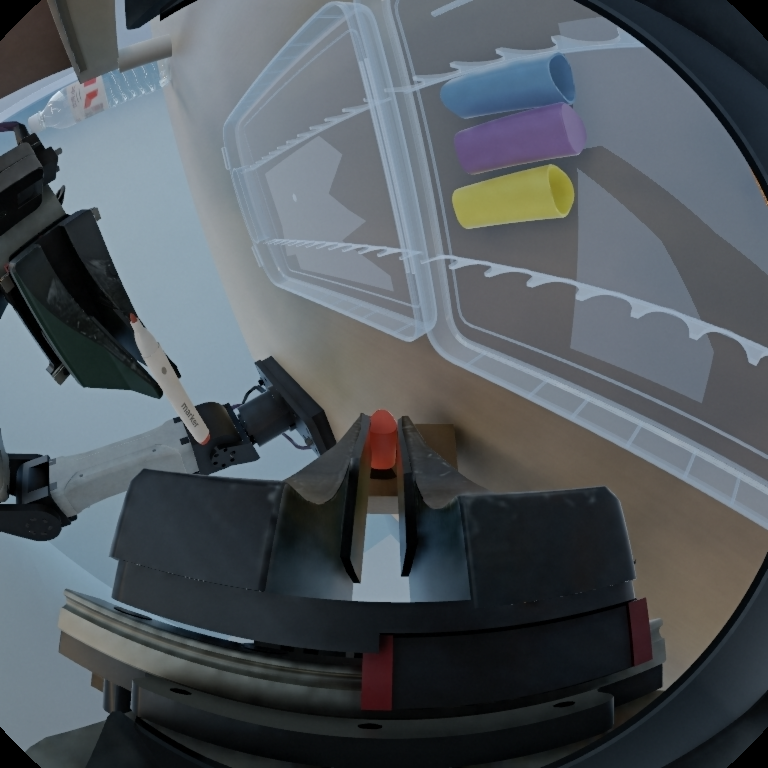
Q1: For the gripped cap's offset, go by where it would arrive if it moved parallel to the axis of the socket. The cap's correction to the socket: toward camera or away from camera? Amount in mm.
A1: Toward camera, 2.1 mm.

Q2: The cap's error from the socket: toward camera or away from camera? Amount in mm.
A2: Away from camera, 2.1 mm.

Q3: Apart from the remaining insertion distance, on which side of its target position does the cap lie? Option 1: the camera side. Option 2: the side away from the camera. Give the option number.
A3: 2
